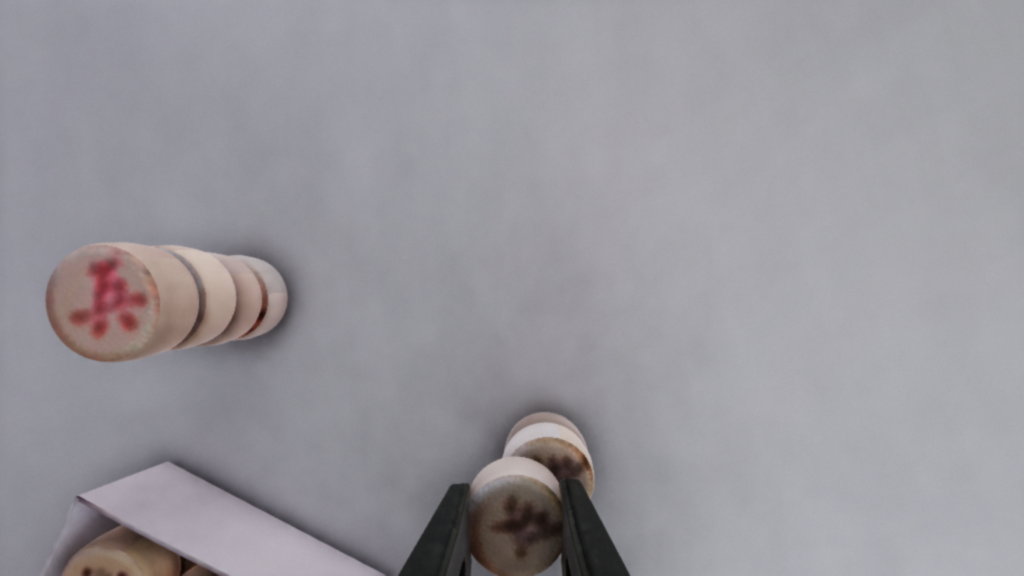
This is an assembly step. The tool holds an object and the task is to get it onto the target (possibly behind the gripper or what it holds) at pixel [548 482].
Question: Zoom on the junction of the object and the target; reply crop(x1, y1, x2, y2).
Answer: crop(340, 286, 630, 576)
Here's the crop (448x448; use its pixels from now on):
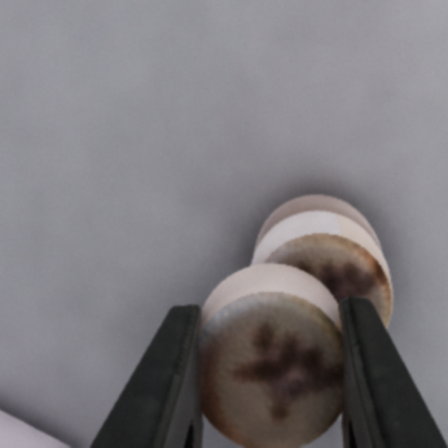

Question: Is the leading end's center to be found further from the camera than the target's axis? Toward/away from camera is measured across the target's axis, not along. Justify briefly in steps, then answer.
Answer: Leading end at [271, 334], target at [321, 304]
Gap along the axis ≈ 1.7 mm
Pushed straight on, it lands at [271, 328]
Its miss has a component of 20.8 px further from the camera
Scale that way ≈ 5.48 px/mm
Offset = 20.8 / 5.48 = 3.8 mm
So: yes

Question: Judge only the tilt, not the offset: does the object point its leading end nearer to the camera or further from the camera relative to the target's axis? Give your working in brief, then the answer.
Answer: Leading end at [271, 334]
10 mm back along its center line: [271, 374]
If it were straight, that would be at [271, 377]
The difference has a component of 3.4 px nearer to the camera
At about 6.23 px/mm, that's 3.4 / 6.23 = 0.5 mm
Its rear end leans asin(0.5 / 10) = 3° that way, so its leading end points further from the camera
So: further

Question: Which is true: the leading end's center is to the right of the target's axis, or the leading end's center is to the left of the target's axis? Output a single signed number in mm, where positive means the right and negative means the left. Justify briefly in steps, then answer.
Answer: Leading end at [271, 334], target at [321, 304]
Gap along the axis ≈ 1.7 mm
Pushed straight on, it lands at [271, 328]
Its miss has a component of 51.4 px to the left
Scale that way ≈ 5.62 px/mm
Offset = 51.4 / 5.62 = 9.1 mm
So: -9.1
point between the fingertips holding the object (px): [271, 324]
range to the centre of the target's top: 10.7 cm
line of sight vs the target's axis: 33 deg
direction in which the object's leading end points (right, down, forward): [0.02, 0.01, 1.00]
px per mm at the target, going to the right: 5.6
